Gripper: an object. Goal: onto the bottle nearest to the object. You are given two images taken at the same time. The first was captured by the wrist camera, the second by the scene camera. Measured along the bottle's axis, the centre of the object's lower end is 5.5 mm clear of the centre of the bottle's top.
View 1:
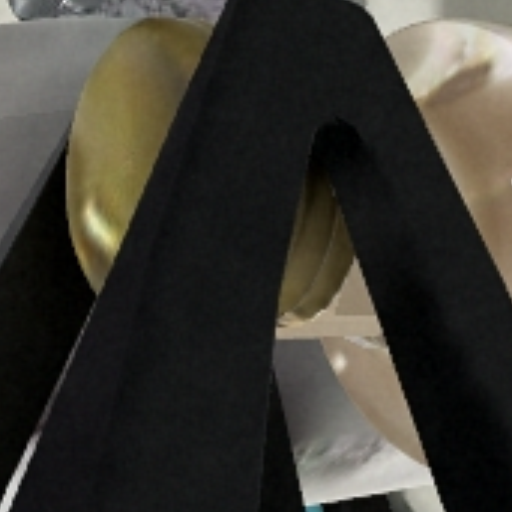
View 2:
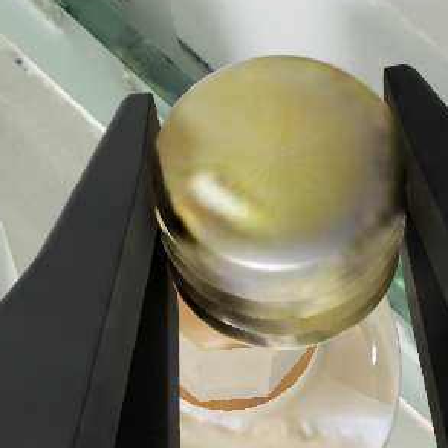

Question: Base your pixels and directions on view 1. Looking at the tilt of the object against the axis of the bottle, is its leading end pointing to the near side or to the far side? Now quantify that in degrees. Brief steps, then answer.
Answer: If it were straight, the object would be seen about 46° from end-on
It's seen about 51° from end-on
Its tail end leans 51 - 46 = 5° to the far side, so its leading end points to the near side
So: 5 deg to the near side
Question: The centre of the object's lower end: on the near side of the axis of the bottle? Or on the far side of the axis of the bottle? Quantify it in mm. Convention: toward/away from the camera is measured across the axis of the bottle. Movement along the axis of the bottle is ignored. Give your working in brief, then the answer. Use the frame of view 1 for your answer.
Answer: View 1: leading end at (280, 173), bottle at (284, 219)
View 2: leading end at (281, 235), bottle at (227, 276)
Let g be the gap along the axis, d the offset away from view 1's camera, and s the offset downward in view 1
s ≈ -4.1 mm
In view 1 it looks 0.5 mm out along the axis: 0.72 g + 0.7 d + 0.01 s = 0.5
In view 2 it looks 5.8 mm across the axis (right is positive): -0.97 d - 0.25 s = 5.8
Solving: g = 5.5 mm, d = -4.9 mm
So: 4.9 mm to the near side
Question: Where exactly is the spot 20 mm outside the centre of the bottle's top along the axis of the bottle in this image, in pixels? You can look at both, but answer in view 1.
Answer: (130, 211)
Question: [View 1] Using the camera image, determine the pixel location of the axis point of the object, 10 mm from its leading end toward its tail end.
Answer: (198, 166)
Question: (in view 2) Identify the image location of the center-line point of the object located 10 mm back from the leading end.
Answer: (278, 193)
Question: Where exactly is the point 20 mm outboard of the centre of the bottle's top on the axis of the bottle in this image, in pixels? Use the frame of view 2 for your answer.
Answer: (229, 199)
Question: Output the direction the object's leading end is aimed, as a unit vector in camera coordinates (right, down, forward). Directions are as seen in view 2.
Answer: [0.08, 0.55, 0.83]
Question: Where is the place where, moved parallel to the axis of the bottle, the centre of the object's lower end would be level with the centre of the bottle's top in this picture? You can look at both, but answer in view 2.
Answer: (279, 254)
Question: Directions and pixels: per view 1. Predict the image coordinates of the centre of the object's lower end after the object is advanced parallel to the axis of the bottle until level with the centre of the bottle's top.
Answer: (319, 177)
